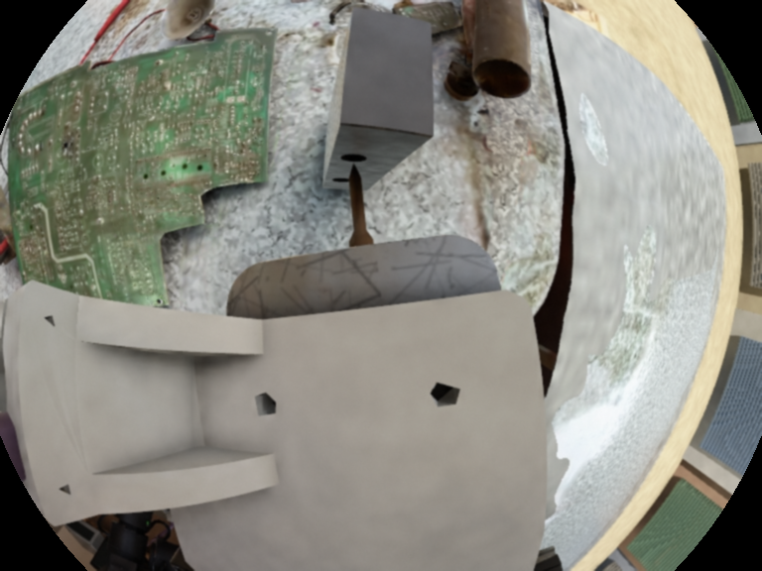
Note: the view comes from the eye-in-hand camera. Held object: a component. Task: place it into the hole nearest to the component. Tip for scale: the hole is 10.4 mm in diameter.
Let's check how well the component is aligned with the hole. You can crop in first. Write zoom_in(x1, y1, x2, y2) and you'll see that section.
zoom_in(300, 130, 400, 230)
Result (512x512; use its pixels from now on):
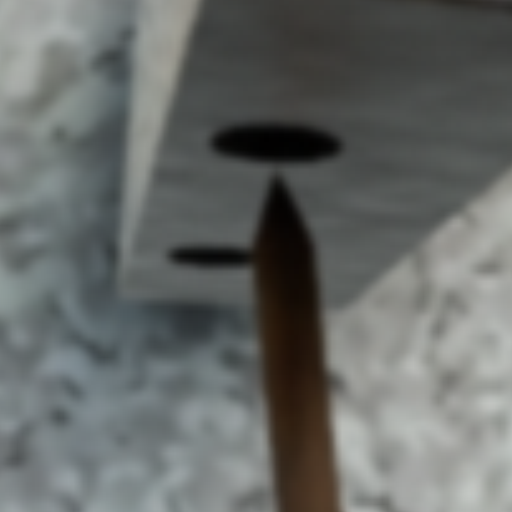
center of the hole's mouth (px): (276,144)
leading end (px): (275,163)
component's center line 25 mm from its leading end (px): (305,475)
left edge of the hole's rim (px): (208,142)
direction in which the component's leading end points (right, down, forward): [-0.10, -0.98, -0.14]
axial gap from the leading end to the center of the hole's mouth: 2 mm
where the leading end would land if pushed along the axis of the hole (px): (276,143)
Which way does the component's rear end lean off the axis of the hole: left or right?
right
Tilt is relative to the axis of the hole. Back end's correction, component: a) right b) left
b
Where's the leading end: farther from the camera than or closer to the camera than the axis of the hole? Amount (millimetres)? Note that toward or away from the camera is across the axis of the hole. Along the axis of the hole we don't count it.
0 mm
